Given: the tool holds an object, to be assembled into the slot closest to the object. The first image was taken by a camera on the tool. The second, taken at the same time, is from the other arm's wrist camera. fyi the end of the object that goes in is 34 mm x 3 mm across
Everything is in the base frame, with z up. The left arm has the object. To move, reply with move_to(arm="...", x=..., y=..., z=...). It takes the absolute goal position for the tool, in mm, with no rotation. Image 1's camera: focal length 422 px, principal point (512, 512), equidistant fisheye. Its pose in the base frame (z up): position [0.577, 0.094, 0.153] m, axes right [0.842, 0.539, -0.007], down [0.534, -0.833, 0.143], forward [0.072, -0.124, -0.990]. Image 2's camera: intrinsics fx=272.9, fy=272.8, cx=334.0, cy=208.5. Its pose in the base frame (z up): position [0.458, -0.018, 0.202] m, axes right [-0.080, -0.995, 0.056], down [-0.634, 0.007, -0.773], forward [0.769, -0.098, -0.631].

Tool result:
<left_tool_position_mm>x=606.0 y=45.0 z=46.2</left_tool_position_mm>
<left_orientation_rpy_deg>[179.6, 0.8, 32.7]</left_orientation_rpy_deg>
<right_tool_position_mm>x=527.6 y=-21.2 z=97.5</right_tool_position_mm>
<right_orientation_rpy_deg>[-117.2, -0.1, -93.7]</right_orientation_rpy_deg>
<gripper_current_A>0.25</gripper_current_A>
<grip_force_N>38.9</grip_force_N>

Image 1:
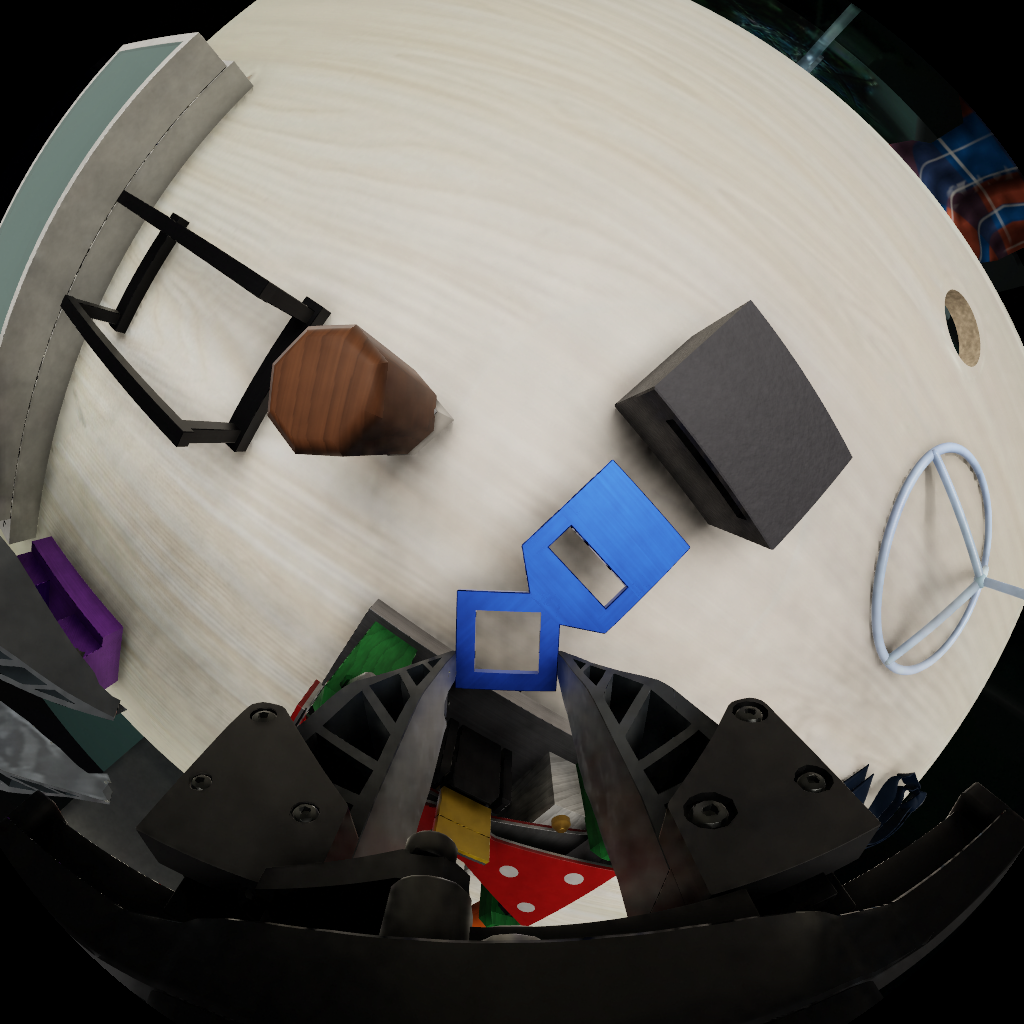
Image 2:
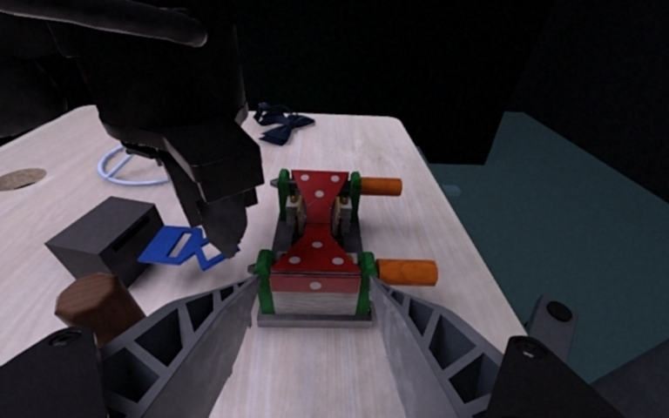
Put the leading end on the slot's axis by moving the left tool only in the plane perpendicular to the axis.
move_to(arm="left", x=609.4, y=44.1, z=49.1)
